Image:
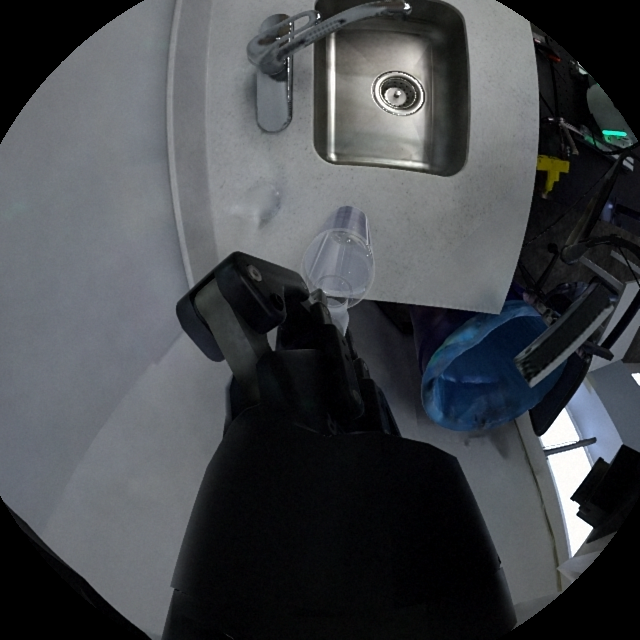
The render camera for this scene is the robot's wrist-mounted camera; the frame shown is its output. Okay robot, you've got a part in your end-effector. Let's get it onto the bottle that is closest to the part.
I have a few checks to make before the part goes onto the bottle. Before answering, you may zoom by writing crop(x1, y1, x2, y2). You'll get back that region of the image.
crop(300, 260, 400, 360)
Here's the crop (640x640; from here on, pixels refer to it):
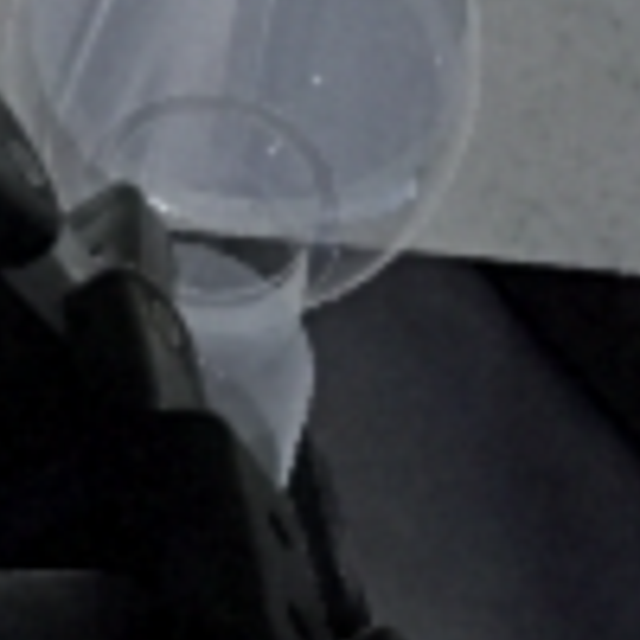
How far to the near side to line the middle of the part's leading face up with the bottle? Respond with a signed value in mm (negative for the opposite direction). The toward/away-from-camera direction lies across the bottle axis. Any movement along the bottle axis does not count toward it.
0.0
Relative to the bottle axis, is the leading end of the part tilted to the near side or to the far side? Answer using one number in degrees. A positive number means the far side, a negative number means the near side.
-3
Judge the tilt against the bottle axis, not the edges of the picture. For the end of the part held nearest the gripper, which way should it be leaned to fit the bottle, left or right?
right
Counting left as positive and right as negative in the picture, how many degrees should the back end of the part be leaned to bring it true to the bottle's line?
-6°
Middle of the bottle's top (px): (207,220)
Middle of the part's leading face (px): (176,361)
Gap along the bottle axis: 32.2 mm
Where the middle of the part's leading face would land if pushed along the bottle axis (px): (208,220)
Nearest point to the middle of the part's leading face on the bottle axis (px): (174,360)
